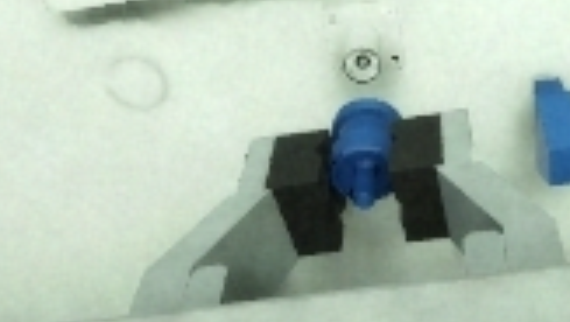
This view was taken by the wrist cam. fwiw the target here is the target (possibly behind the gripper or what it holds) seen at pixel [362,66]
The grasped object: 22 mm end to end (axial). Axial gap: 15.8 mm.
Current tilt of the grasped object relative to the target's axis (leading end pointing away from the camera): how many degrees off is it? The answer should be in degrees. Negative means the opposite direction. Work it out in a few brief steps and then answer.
If it were straight, the grasped object would be seen about 29° from end-on
It's seen about 37° from end-on
Its tail end leans 37 - 29 = 8° away from the camera, so its leading end points towards the camera
Final answer: -8
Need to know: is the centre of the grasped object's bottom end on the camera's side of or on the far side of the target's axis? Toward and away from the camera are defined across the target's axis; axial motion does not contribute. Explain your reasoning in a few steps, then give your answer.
Leading end at (368, 126), target at (362, 66)
Gap along the axis ≈ 15.8 mm
Pushed straight on, it lands at (370, 92)
Its miss has a component of 25.5 px away from the camera
Scale that way ≈ 4.14 px/mm
Offset = 25.5 / 4.14 = 6.2 mm
Final answer: Far side
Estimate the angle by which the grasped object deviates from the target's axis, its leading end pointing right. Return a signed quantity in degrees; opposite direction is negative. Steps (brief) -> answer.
Leading end at (368, 126)
20 mm back along its center line: (364, 193)
If it were straight, that would be at (366, 180)
The difference has a component of 0.6 px left
At about 5.6 px/mm, that's 0.6 / 5.6 = 0.1 mm
Its tail end leans asin(0.1 / 20) = 0° that way
Final answer: 0
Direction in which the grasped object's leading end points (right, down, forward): [-0.01, -0.62, 0.78]
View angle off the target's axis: 24°
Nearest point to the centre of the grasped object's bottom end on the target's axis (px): (359, 98)
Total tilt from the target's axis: 8°
